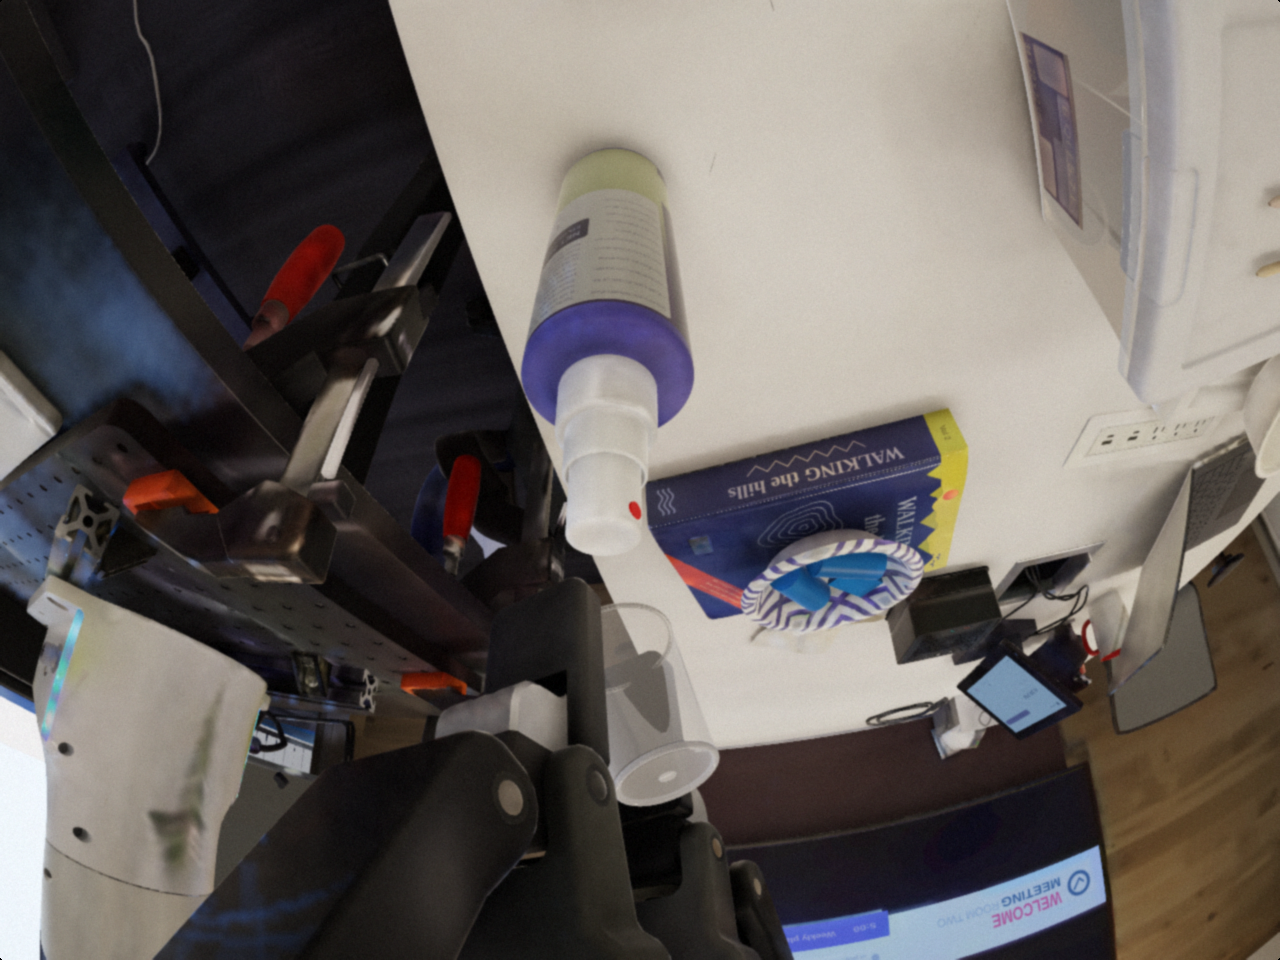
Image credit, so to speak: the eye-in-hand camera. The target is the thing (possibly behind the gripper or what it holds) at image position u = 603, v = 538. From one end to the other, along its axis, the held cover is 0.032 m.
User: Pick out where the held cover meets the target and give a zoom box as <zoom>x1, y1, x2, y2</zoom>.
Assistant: <zoom>340, 400, 780, 840</zoom>
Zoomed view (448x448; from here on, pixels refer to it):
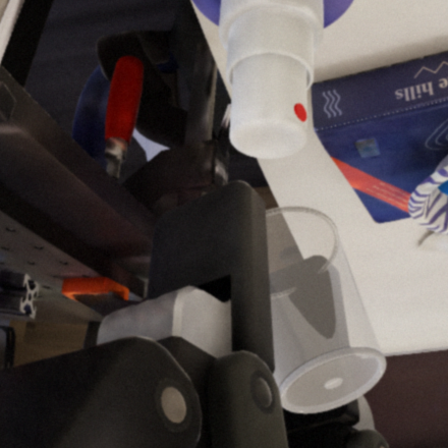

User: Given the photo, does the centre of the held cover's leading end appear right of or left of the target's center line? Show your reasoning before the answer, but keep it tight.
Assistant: Leading end at x=277, y=254, target at x=268, y=141
Gap along the axis ≈ 27.4 mm
Pushed straight on, it lands at x=277, y=137
Its miss has a component of 9.3 px right
Scale that way ≈ 4.47 px/mm
Offset = 9.3 / 4.47 = 2.1 mm
So: Right

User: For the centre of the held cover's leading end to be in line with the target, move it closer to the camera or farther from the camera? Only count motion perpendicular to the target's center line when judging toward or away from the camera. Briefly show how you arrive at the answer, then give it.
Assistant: Leading end at x=277, y=254, target at x=268, y=141
Gap along the axis ≈ 27.4 mm
Pushed straight on, it lands at x=277, y=137
Its miss has a component of 4.2 px closer to the camera
Scale that way ≈ 2.31 px/mm
Offset = 4.2 / 2.31 = 1.8 mm
So: Farther

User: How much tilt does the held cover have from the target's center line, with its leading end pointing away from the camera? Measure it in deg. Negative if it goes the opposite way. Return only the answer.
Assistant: 24

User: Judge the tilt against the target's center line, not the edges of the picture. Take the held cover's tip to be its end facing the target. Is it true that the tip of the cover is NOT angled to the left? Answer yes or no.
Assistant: no

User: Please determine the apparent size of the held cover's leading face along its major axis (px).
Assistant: 129

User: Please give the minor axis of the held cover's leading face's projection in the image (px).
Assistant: 84

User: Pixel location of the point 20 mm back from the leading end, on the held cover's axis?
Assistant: x=310, y=332

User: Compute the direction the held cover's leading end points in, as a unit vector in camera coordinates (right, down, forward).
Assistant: [-0.32, -0.47, 0.82]

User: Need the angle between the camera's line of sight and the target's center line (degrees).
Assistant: 59

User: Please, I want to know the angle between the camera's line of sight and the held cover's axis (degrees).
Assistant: 49

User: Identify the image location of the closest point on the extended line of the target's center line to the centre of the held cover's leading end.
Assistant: x=267, y=257

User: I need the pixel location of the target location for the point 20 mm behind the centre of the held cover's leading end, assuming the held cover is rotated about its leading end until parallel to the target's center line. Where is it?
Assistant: x=278, y=352

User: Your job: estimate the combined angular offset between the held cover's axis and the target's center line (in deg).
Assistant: 29
